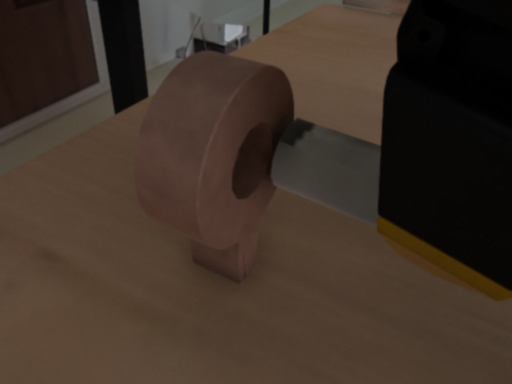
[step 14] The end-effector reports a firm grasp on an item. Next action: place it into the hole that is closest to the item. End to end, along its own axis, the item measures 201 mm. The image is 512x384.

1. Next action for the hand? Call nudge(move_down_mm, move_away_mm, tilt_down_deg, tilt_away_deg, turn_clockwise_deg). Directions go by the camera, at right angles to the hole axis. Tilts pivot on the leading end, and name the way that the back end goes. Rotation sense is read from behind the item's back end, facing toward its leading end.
nudge(7.1, -19.0, -3, 1, 0)
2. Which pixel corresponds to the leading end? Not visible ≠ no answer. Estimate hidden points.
(288, 152)
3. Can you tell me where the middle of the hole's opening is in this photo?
(253, 161)
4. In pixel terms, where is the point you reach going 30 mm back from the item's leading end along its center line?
(363, 180)
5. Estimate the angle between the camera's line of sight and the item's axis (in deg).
69 deg
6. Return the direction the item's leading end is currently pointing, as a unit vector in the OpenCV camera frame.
[-0.84, -0.37, 0.39]
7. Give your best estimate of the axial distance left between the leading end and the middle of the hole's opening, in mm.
4 mm
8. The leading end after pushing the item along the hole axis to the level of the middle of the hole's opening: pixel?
(278, 149)
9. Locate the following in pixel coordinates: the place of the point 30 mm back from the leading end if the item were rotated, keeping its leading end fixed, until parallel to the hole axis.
(365, 177)
